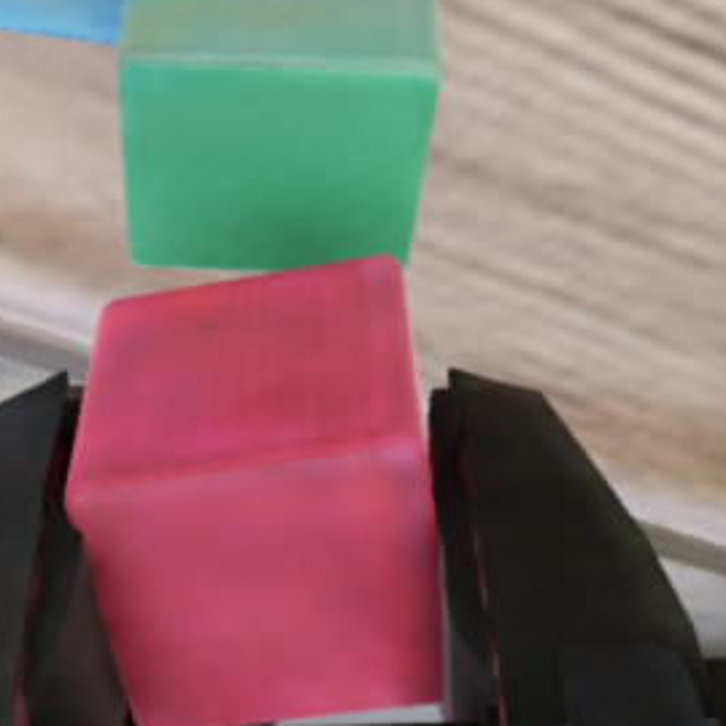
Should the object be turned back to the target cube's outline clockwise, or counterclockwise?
clockwise

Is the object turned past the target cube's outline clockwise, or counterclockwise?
counterclockwise

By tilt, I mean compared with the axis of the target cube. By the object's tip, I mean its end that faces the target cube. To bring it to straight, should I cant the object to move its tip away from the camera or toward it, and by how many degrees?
Tip toward the camera, 19°

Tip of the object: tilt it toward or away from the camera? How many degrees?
Toward, 19°

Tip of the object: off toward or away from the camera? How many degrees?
Away, 19°

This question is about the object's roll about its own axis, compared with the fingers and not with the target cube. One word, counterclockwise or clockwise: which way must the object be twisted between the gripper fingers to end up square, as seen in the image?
clockwise

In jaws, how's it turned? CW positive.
-6°

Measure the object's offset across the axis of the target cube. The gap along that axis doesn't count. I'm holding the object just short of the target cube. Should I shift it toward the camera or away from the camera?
I should shift it toward the camera.

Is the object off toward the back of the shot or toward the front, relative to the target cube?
Toward the back

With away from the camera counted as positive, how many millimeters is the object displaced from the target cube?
18.1 mm
